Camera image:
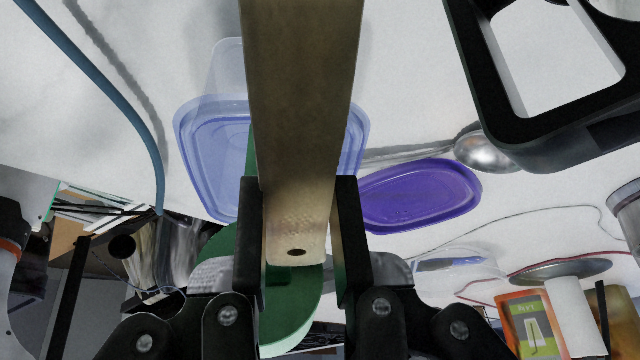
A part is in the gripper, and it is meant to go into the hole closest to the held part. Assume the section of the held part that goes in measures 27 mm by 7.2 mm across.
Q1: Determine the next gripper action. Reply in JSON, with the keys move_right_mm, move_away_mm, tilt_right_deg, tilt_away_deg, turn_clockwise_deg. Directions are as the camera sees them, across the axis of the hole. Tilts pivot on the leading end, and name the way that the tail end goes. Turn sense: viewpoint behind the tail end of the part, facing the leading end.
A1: {"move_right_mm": -18.2, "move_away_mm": -4.2, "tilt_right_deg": 0, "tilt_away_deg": -3, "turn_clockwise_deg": 0}
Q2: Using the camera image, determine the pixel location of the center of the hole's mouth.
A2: [258, 275]
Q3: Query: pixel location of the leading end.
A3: [296, 260]
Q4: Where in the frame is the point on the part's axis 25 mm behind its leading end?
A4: [297, 239]
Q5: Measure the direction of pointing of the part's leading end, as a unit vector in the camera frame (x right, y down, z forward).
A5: [-0.06, 0.53, 0.85]
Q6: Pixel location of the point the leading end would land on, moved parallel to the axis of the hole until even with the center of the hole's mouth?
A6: [296, 261]
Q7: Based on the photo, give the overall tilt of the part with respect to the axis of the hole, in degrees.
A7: 3°
